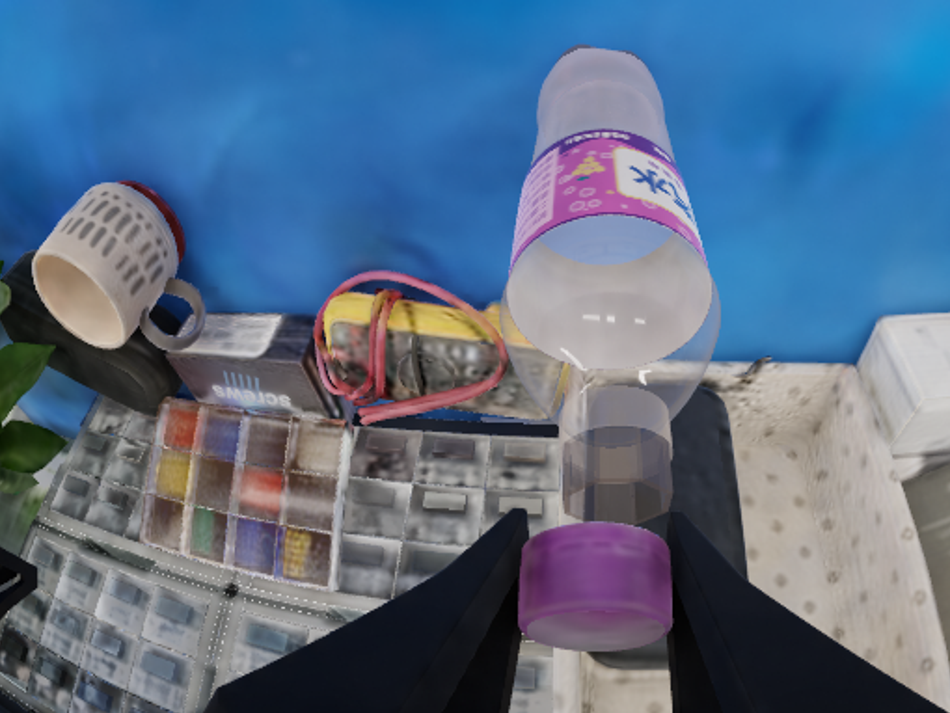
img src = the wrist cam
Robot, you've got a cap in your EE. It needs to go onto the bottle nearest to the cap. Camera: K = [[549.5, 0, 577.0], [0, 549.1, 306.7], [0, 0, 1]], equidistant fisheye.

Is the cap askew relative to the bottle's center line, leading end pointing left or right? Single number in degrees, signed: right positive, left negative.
0.2

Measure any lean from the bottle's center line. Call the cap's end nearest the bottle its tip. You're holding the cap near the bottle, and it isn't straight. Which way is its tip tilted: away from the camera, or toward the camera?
away

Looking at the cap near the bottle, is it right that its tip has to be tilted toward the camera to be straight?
Yes

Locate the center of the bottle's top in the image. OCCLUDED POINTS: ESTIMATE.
[617, 504]

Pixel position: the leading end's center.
[595, 556]

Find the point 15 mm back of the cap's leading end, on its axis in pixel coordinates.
[595, 624]

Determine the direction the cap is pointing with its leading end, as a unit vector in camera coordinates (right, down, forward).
[0.02, -0.62, 0.79]

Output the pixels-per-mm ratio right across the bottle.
4.7

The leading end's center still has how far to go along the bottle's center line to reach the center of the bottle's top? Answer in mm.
12.0 mm

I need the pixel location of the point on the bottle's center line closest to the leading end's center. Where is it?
[618, 555]

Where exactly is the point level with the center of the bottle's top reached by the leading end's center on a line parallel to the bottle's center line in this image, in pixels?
[595, 504]

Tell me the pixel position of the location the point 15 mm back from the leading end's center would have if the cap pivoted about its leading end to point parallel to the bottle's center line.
[595, 626]
